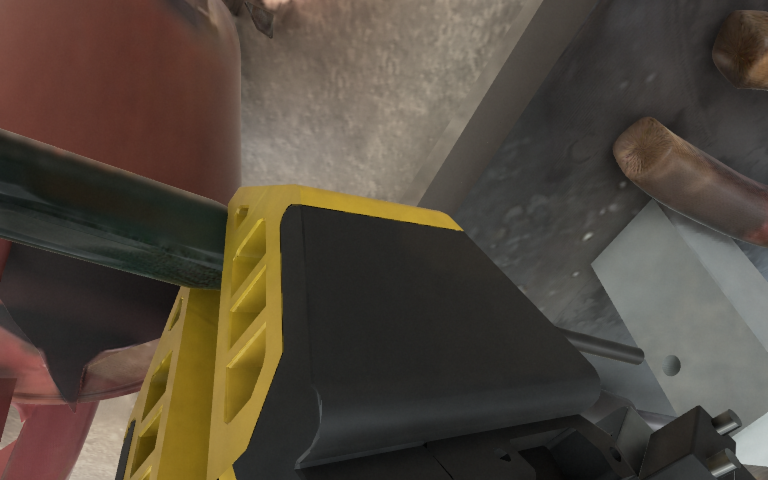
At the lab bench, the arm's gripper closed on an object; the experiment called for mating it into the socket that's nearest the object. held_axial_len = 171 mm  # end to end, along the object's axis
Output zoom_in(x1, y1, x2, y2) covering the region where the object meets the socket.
zoom_in(520, 290, 700, 470)
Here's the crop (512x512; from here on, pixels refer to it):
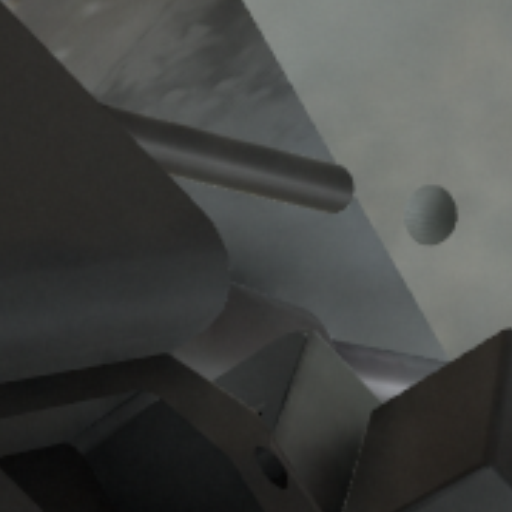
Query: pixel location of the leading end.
(337,190)
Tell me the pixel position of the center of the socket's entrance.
(430,215)
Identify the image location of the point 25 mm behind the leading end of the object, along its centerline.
(156,139)
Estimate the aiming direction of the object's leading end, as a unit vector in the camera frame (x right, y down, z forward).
[0.84, 0.27, 0.46]
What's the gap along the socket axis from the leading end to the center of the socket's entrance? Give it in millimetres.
11.5 mm
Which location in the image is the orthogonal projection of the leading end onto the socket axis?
(349,199)
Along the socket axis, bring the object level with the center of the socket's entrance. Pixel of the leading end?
(417,205)
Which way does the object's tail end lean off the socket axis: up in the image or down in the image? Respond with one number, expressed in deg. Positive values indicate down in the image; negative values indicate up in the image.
-3
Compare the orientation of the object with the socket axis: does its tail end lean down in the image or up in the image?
up
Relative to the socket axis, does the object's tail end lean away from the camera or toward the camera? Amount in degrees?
toward, 2 degrees
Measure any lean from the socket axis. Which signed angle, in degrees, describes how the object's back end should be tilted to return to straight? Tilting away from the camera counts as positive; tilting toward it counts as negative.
+2°
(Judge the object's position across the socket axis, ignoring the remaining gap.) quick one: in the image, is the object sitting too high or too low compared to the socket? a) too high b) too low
a
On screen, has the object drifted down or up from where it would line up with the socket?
Up
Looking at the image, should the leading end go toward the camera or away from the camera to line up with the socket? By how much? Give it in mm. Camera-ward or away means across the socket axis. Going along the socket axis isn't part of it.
toward, 1.6 mm
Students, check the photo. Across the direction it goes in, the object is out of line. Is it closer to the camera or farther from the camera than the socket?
Farther
